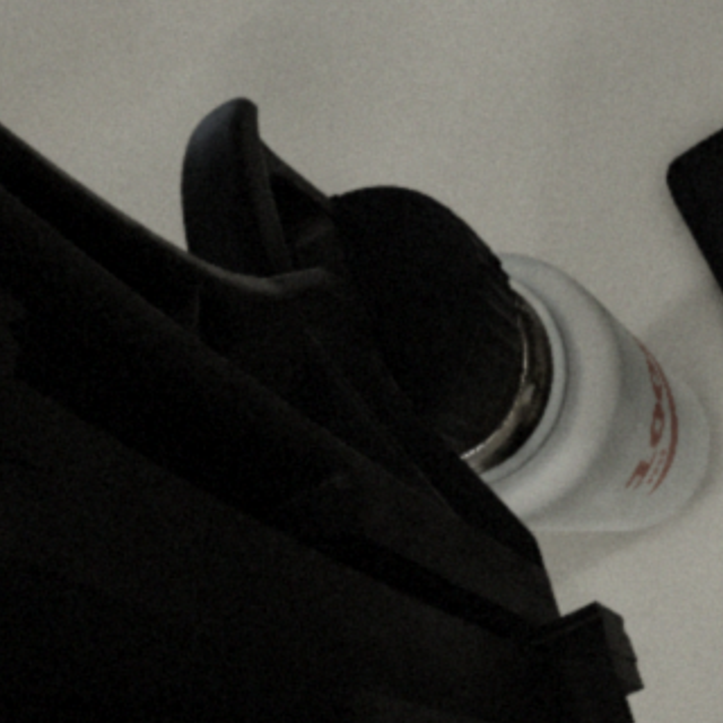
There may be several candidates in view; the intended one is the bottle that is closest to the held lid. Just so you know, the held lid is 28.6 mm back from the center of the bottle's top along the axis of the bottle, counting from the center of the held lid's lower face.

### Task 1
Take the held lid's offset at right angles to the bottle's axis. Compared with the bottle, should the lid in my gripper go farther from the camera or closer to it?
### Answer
It should go farther from the camera.

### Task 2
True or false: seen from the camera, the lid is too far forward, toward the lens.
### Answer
True

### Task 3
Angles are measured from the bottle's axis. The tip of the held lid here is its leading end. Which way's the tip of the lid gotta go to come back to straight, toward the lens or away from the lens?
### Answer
Away

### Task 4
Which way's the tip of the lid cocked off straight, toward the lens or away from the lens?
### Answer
Toward

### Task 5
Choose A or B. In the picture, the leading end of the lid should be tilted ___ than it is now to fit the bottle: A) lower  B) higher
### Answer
B

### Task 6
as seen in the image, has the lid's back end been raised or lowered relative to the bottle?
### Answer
it's been raised.
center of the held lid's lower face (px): (393,345)
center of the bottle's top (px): (431,364)
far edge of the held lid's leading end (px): (300,304)
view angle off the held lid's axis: 35.6°
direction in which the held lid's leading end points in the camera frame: [0.52, 0.43, 0.74]
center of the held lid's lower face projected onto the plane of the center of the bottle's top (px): (443,367)
